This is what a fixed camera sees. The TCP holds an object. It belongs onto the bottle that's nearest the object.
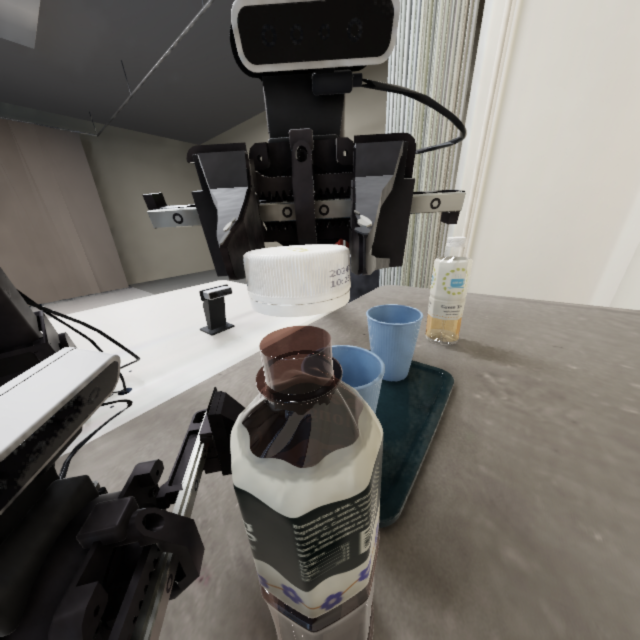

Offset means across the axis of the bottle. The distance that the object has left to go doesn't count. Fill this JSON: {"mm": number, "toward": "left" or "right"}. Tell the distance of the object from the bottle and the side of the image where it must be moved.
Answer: {"mm": 3.1, "toward": "left"}
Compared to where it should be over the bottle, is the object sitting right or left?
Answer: right
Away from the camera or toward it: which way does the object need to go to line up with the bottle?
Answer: away
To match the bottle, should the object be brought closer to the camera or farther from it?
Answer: Farther
